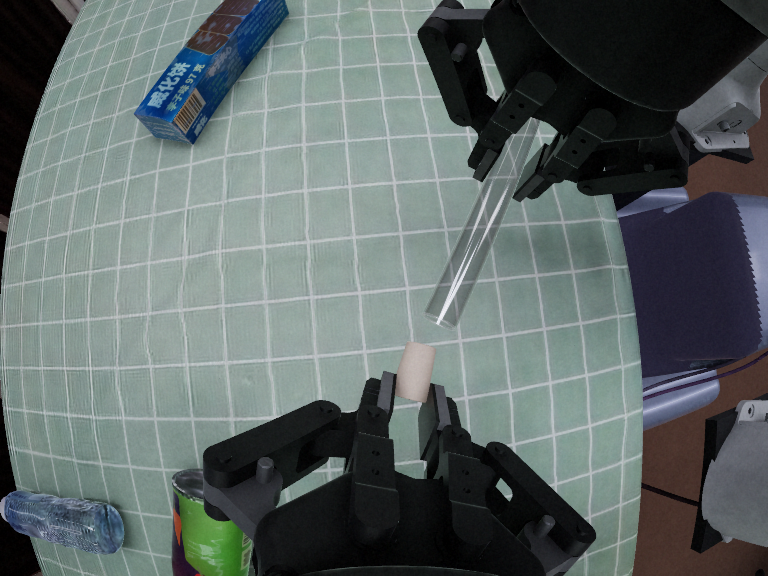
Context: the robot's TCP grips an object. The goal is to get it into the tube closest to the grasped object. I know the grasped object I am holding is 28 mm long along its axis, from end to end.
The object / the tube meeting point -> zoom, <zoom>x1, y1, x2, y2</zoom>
<zoom>320, 260, 470, 410</zoom>
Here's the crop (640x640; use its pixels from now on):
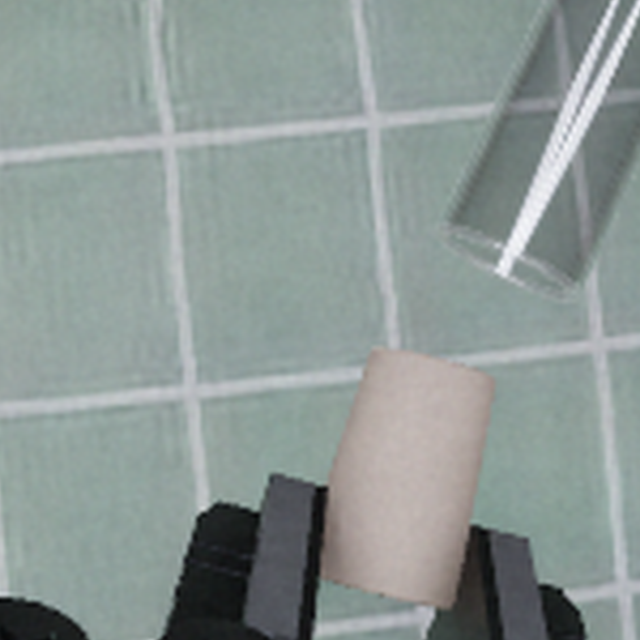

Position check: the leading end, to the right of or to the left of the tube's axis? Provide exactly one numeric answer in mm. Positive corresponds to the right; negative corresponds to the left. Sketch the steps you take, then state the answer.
Leading end at (434, 363), tube at (504, 268)
Gap along the axis ≈ 14.2 mm
Pushed straight in, it lands at (485, 255)
Its miss has a component of 22.7 px to the left
Scale that way ≈ 8.29 px/mm
Offset = 22.7 / 8.29 = 2.7 mm
Answer: -2.7

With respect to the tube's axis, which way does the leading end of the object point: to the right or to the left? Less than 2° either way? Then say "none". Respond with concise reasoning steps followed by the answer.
Leading end at (434, 363)
20 mm back along its center line: (391, 526)
If it were straight, that would be at (359, 515)
The difference has a component of 33.7 px to the right
At about 8.51 px/mm, that's 33.7 / 8.51 = 4.0 mm
Its rear end leans asin(4.0 / 20) = 12° that way, so its leading end points to the left
Answer: Left
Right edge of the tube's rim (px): (569, 298)
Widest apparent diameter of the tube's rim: 142 px
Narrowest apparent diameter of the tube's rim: 23 px
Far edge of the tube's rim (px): (499, 278)
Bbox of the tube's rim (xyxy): [440, 236, 569, 299]
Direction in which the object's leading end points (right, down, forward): [0.26, -0.94, 0.22]
